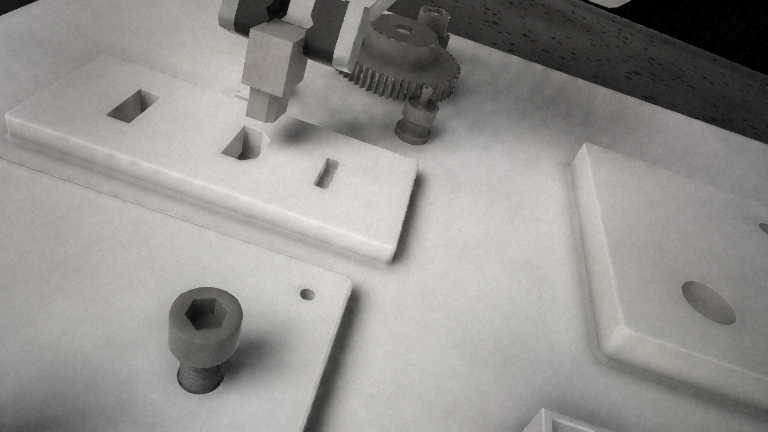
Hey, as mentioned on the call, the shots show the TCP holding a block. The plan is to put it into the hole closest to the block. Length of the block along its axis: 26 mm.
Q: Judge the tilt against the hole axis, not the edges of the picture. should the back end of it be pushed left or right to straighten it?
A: left

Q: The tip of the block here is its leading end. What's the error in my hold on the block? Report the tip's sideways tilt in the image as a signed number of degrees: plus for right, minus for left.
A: -2°

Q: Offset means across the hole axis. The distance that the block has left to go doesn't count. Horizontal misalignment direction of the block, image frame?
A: right

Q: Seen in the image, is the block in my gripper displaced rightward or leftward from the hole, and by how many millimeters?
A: Rightward, 4.6 mm

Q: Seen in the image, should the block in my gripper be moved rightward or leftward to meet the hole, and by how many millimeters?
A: Leftward, 4.6 mm

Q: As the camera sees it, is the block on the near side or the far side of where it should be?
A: the far side

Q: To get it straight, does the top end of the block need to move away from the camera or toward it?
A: Toward

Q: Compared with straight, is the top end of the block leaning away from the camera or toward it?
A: Away

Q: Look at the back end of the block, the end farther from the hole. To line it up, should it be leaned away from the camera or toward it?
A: Toward it
